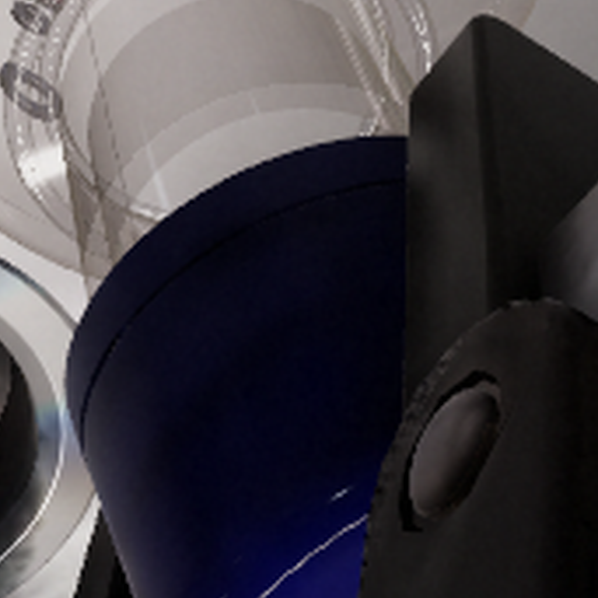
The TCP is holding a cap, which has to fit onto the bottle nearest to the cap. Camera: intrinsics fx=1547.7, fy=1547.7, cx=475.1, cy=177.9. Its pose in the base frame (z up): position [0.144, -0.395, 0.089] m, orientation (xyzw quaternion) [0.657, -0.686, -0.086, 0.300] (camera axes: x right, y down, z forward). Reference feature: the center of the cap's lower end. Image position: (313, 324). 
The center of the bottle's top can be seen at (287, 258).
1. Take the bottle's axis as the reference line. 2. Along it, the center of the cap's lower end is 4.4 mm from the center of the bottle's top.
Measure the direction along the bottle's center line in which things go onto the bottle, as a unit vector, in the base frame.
[0.00, 0.00, -1.00]
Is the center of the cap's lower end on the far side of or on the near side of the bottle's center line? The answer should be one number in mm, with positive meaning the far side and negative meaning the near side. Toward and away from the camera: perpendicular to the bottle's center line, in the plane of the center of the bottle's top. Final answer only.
+2
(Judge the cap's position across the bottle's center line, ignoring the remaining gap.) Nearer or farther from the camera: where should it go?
nearer
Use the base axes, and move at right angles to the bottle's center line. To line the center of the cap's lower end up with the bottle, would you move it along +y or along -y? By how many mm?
+y, 1 mm
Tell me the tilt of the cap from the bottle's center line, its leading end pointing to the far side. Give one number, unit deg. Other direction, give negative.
-14
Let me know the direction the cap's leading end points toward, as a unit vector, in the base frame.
[0.21, 0.14, -0.97]
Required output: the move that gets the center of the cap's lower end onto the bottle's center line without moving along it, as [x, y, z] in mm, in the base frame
[2.2, 0.7, 0.0]
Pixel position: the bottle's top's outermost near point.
(228, 94)
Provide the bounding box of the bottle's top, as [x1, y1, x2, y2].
[86, 84, 474, 413]
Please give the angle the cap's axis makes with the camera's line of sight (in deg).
53 degrees
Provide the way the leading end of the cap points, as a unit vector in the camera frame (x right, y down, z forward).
[-0.42, -0.65, 0.63]
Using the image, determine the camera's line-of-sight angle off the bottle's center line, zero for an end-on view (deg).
36 degrees
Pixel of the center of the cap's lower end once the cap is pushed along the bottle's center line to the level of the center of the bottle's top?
(299, 284)
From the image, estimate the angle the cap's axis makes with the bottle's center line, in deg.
14 degrees
